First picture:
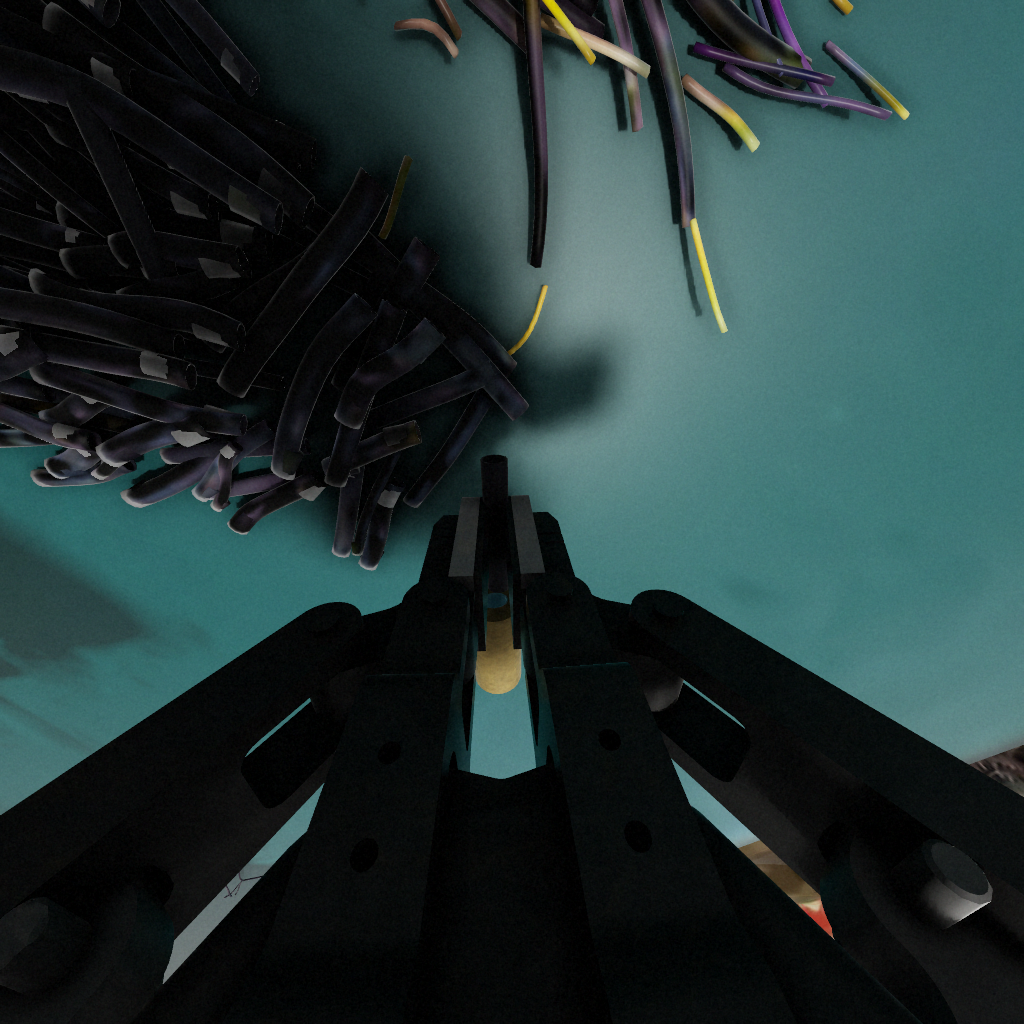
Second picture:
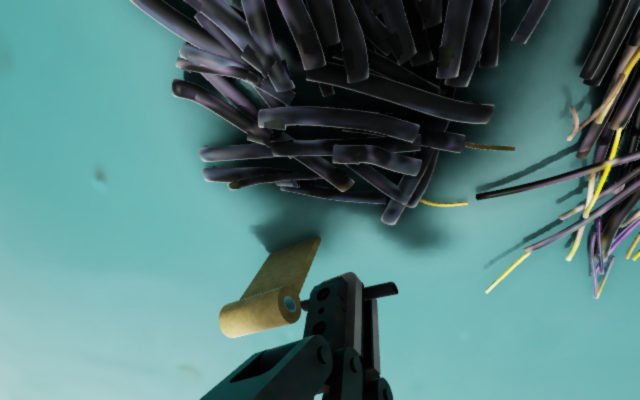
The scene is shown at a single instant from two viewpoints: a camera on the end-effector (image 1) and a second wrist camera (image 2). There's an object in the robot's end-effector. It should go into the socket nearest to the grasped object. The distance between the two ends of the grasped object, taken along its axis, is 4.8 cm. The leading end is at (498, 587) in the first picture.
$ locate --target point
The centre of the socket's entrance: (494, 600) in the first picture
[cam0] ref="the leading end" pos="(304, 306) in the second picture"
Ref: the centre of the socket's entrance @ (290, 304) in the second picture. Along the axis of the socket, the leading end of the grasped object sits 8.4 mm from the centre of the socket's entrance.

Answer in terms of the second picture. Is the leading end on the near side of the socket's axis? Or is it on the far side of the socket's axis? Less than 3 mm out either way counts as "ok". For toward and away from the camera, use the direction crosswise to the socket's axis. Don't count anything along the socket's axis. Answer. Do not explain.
ok

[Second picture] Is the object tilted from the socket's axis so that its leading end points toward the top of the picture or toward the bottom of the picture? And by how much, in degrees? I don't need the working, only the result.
Up, 3°

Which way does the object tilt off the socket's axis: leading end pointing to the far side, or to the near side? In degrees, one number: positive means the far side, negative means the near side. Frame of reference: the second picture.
2

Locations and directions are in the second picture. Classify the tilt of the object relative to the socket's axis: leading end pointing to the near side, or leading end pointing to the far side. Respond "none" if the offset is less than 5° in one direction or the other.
none
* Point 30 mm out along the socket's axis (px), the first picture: (490, 530)
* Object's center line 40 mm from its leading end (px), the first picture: (494, 485)
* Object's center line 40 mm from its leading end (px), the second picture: (377, 291)
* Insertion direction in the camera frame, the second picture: [-0.81, 0.35, 0.48]
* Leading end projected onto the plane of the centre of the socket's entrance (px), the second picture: (291, 309)
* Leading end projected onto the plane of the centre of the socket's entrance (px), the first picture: (499, 604)

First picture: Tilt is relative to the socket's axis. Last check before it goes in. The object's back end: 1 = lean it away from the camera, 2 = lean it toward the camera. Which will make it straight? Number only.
1

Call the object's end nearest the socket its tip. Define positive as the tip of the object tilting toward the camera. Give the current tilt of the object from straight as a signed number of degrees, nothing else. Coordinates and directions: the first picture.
-3
